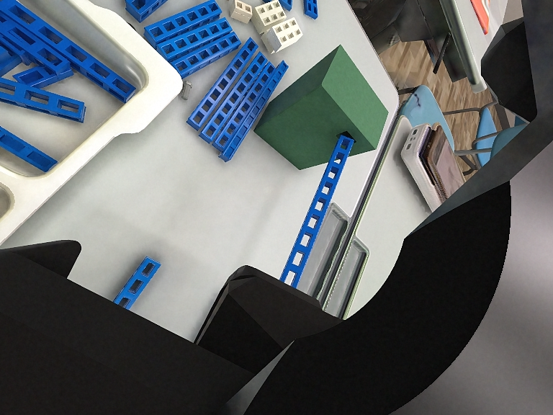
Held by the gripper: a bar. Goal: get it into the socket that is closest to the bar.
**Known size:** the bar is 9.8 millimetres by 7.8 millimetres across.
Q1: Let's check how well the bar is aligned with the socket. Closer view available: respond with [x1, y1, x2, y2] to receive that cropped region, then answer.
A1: [290, 100, 390, 200]
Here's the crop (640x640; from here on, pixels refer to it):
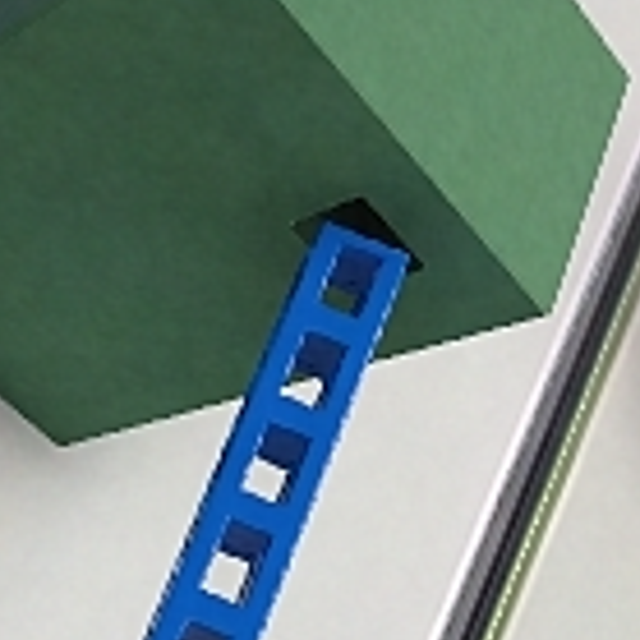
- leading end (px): (355, 257)
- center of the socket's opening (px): (356, 246)
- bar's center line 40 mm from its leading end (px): (228, 570)
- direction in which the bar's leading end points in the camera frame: [0.41, -0.86, 0.29]
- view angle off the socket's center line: 51°
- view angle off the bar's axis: 51°
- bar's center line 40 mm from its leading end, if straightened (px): (232, 571)
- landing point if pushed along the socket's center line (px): (365, 231)
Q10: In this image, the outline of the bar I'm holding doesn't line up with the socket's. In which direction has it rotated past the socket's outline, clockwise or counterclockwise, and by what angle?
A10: Counterclockwise, 33°.
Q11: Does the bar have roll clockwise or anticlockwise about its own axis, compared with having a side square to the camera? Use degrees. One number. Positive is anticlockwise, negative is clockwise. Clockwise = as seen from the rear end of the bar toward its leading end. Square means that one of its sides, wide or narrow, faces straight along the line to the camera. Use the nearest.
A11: -6
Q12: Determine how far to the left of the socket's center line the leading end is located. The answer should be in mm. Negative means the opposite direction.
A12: -0.3
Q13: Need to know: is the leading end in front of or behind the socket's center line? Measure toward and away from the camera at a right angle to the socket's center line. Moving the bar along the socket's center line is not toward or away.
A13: in front
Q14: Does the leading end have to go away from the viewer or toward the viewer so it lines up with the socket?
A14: away
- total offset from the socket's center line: 2.7 mm
